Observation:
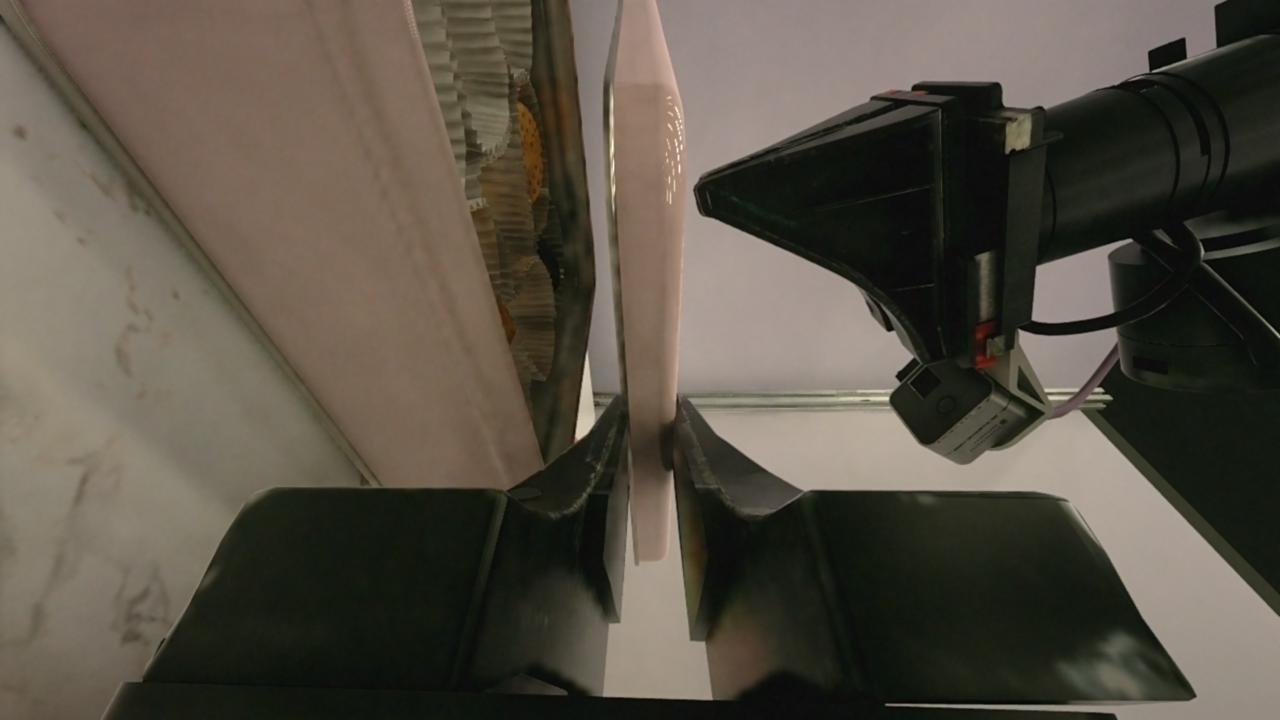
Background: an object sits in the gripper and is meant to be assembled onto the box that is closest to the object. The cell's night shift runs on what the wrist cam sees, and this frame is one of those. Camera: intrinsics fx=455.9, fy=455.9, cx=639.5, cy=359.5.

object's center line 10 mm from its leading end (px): (651, 278)
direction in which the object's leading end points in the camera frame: [-1.00, 0.02, 0.01]
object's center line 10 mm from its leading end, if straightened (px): (651, 279)
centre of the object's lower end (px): (628, 279)
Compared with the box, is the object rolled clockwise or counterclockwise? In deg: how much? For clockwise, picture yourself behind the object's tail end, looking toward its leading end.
1° counterclockwise
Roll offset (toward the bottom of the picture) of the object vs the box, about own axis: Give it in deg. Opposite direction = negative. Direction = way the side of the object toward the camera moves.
+1
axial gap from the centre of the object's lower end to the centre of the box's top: 26.1 mm
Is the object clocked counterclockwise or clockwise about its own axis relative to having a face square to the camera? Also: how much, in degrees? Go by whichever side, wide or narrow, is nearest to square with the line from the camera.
34° counterclockwise
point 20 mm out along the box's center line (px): (611, 212)
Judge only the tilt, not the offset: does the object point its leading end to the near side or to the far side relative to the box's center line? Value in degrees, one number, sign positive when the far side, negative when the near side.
-1
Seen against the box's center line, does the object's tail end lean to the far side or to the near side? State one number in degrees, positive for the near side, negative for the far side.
-1
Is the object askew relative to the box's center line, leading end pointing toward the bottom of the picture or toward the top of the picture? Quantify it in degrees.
1° down
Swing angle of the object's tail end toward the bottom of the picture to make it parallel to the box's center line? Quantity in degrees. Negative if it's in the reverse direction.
+1
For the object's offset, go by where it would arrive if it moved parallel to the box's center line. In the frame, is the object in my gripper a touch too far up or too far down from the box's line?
down
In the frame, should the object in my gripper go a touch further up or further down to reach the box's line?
up
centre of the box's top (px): (561, 213)
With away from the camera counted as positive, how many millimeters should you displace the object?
-8.7 mm
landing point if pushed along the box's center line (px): (568, 279)
